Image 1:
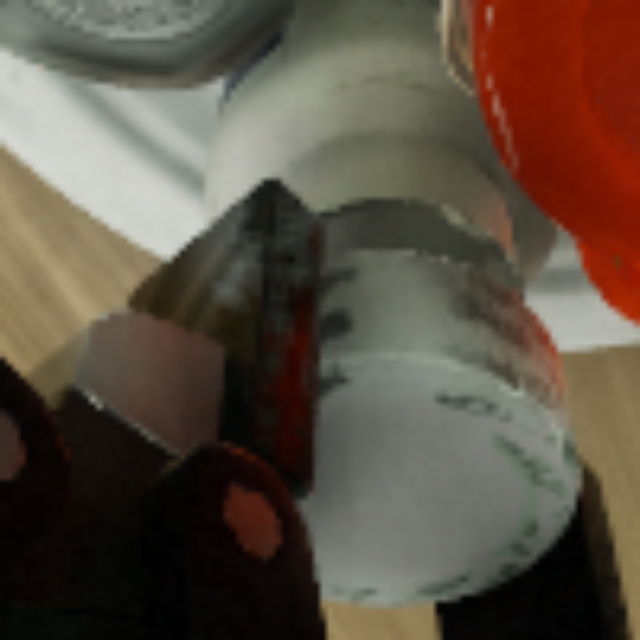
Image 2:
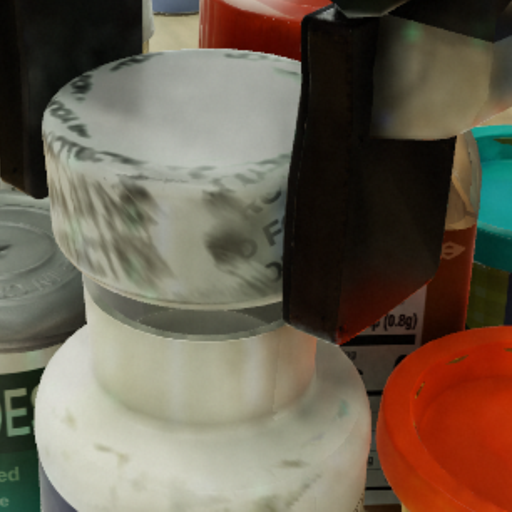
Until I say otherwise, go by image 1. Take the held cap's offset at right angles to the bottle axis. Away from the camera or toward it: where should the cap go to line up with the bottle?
Toward it

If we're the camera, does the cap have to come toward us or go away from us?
toward us
